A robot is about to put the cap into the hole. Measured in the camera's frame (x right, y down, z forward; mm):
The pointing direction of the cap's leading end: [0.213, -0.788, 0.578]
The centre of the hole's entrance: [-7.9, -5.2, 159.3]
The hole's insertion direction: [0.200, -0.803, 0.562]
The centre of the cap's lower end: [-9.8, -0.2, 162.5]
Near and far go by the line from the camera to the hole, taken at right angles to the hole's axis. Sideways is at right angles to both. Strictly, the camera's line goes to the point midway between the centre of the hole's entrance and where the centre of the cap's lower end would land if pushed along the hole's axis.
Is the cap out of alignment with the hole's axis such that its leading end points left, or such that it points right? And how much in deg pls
1° right

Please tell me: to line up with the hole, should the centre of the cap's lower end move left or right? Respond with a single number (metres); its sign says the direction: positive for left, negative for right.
0.000

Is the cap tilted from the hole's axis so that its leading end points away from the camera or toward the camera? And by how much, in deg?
1° away

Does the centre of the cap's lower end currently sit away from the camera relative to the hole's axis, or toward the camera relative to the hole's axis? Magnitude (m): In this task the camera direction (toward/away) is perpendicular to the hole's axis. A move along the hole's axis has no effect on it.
0.006 m away
